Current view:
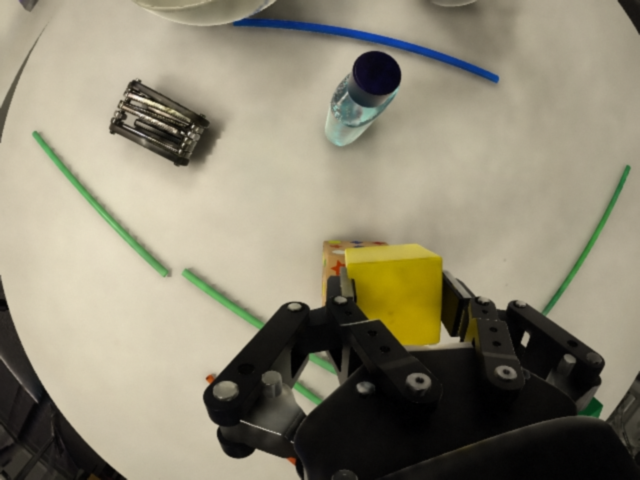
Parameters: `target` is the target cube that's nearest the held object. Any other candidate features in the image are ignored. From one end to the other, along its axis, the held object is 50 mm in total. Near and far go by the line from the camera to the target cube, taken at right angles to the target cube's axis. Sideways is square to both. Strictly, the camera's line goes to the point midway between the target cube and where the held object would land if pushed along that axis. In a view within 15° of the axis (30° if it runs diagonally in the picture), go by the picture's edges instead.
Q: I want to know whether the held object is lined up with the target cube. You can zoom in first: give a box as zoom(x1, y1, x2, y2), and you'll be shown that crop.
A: zoom(270, 130, 500, 360)
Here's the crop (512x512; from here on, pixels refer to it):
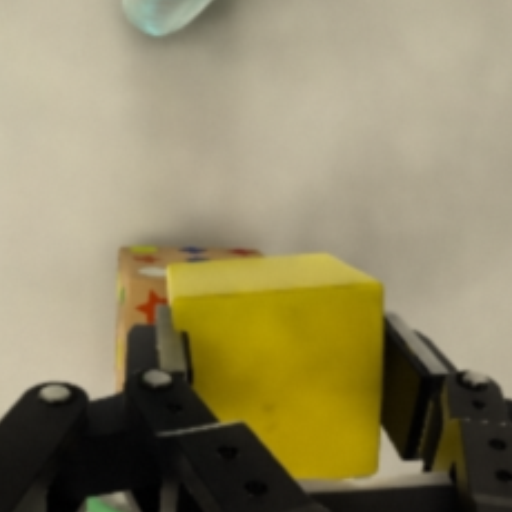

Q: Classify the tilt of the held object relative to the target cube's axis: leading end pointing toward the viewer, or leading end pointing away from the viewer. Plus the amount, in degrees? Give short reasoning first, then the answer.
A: If it were straight, the held object would be seen about 23° from end-on
It's seen about 18° from end-on
Its back end leans 23 - 18 = 5° toward the viewer, so its leading end points away from the viewer
Answer: away, 5 deg

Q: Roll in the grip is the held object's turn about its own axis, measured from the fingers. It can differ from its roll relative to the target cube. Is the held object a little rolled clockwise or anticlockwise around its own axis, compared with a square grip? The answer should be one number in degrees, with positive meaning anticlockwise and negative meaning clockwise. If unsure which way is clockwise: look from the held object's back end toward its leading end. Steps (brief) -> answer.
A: Across its leading end, its midline runs from [170, 343] to [329, 330]
Square in the fingers, that would run from [170, 335] to [329, 338]
So it's rolled about 6° anticlockwise
Answer: 6

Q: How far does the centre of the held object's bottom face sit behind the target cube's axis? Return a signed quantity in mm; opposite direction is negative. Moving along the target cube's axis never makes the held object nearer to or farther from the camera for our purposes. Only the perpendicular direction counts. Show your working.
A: Leading end at [251, 337], target cube at [207, 365]
Gap along the axis ≈ 4.6 mm
Pushed straight on, it lands at [248, 332]
Its miss has a component of 10.0 px toward the viewer
Scale that way ≈ 2.94 px/mm
Offset = 10.0 / 2.94 = 3.4 mm
Answer: -3.4

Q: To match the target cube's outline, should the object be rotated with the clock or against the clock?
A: with

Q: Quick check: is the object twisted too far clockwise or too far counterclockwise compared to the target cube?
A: counterclockwise

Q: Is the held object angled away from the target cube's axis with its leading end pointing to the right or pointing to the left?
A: right

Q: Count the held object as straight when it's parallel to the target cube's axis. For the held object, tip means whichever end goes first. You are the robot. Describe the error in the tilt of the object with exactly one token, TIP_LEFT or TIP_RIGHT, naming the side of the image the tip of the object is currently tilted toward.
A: TIP_RIGHT

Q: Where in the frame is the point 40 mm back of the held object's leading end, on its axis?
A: [276, 381]

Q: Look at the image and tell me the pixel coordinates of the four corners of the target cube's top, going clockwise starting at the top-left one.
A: [127, 278], [300, 286], [277, 441], [116, 438]

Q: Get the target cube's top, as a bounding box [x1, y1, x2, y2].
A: [116, 278, 300, 441]

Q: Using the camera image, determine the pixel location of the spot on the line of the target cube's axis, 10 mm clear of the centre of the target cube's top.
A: [212, 378]

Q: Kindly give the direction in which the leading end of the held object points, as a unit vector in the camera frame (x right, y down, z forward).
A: [0.05, -0.14, 0.99]

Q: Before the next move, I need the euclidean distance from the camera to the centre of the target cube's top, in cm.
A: 20.7 cm

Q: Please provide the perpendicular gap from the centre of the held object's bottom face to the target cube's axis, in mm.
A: 16.4 mm

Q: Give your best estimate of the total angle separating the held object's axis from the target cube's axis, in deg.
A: 5 deg
